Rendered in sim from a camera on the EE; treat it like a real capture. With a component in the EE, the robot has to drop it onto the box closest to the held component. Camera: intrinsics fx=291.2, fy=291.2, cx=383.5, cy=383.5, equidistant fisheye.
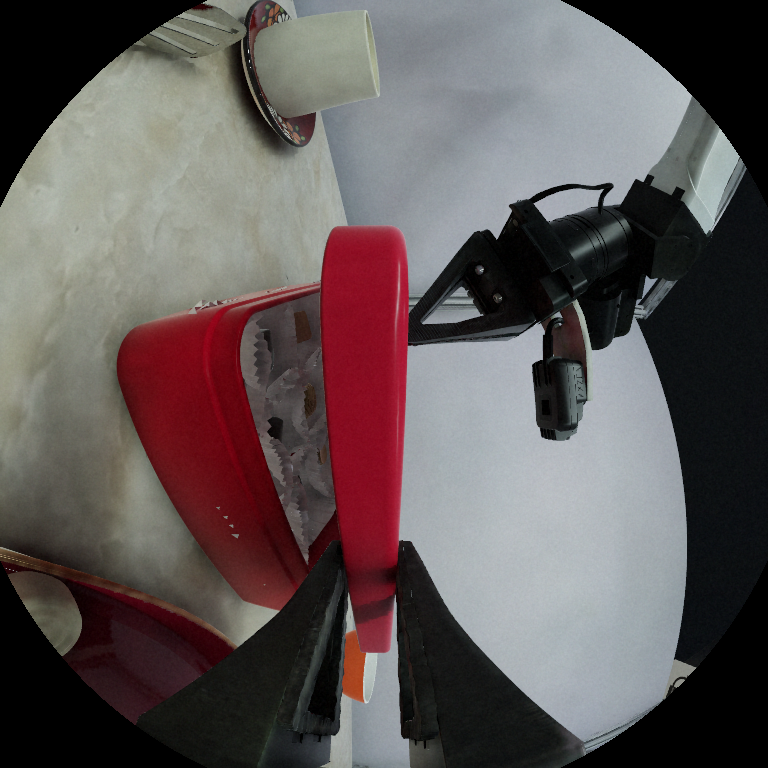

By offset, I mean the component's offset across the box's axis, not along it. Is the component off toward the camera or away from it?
toward
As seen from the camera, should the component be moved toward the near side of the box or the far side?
far
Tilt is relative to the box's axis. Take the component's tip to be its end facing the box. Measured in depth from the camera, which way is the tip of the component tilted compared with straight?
Toward the camera
